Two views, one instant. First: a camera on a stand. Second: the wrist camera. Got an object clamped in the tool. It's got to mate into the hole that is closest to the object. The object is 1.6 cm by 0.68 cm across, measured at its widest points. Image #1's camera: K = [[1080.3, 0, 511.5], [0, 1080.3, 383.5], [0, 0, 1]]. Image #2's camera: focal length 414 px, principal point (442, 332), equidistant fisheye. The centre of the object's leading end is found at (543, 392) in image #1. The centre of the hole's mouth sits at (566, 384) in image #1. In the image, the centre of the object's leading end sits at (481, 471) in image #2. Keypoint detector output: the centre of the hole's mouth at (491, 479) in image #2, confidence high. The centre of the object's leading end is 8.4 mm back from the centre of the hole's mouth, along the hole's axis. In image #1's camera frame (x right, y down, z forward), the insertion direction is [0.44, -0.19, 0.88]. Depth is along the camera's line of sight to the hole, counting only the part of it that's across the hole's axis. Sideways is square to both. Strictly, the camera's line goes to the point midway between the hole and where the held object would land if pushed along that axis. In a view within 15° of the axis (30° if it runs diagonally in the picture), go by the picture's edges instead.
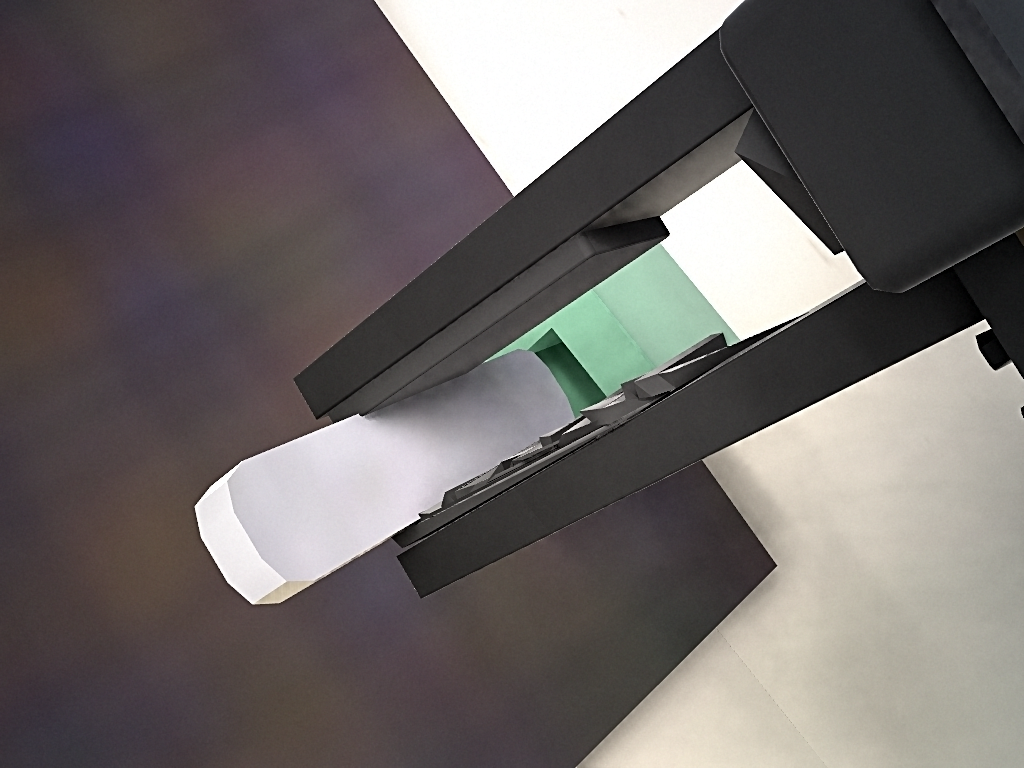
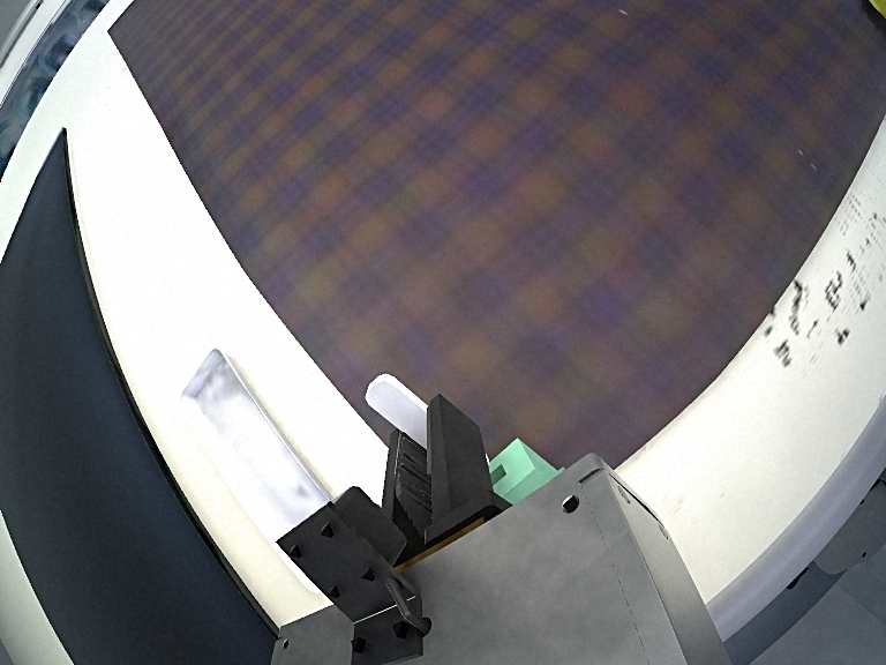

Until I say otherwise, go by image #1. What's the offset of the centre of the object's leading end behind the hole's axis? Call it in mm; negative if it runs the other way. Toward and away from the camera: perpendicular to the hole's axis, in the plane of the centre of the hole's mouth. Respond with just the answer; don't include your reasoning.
0.4
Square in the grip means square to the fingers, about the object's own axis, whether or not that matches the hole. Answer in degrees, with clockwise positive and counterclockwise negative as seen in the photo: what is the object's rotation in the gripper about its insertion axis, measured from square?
-2°
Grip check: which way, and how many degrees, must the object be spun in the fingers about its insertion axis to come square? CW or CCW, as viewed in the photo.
CW 2°
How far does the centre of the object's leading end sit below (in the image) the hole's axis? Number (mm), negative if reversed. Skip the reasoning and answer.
-0.4
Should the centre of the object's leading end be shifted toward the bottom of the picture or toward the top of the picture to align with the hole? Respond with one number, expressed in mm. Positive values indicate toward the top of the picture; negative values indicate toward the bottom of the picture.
-0.4
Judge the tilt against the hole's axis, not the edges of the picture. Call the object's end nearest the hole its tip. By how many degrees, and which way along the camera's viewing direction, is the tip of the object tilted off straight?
4° toward the camera
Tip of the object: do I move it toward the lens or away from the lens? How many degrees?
Away from the lens, 4°
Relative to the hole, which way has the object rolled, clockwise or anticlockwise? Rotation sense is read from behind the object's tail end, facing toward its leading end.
clockwise
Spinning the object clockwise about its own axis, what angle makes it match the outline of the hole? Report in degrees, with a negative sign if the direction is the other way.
-7
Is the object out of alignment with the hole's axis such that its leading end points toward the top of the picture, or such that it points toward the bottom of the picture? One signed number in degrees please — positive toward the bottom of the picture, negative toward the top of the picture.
-1
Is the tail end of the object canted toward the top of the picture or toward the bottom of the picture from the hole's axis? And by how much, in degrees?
down, 1°
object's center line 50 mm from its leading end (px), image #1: (365, 480)
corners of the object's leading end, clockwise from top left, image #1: (509, 369), (537, 349), (578, 415), (550, 434)
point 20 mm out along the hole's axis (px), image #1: (517, 407)
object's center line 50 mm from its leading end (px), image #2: (412, 416)
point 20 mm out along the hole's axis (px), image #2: (466, 462)
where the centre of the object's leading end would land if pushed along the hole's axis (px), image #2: (491, 478)
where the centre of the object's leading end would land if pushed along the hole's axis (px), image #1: (563, 383)
